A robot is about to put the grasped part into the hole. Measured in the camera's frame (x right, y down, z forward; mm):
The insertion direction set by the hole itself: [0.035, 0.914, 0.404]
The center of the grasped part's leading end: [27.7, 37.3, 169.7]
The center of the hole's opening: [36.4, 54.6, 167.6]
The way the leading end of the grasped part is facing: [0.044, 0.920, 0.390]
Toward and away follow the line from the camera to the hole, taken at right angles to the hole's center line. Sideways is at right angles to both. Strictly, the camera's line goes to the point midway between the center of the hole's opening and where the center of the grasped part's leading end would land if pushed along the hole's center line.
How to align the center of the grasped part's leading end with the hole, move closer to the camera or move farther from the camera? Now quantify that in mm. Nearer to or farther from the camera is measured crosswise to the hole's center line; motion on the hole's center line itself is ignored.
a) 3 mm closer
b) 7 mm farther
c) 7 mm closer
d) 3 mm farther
c
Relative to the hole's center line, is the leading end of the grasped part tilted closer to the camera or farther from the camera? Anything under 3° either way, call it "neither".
neither
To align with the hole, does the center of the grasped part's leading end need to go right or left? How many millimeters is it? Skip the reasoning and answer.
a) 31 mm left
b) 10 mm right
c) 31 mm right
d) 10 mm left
b
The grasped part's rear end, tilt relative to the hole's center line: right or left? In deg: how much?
Left, 1°
